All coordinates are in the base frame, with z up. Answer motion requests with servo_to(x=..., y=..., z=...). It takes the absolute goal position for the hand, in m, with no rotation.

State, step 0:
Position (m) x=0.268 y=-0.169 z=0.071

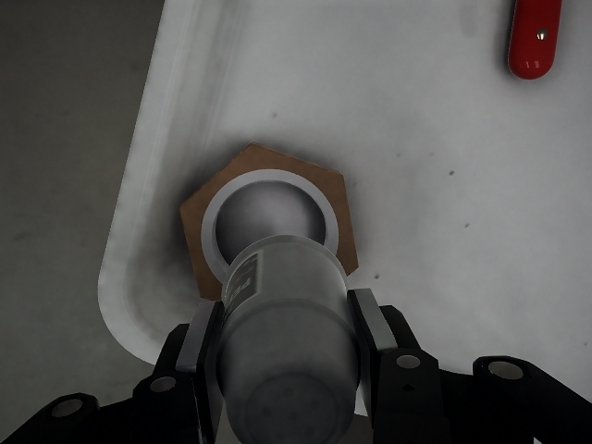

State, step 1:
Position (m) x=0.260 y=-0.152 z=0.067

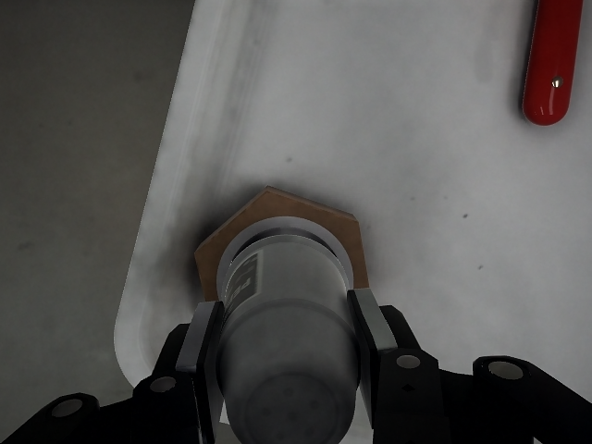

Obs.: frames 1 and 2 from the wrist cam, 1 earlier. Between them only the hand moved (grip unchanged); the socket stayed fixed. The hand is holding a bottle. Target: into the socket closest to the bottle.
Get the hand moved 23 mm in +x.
servo_to(x=0.283, y=-0.152, z=0.067)
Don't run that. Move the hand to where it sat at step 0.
servo_to(x=0.268, y=-0.169, z=0.071)
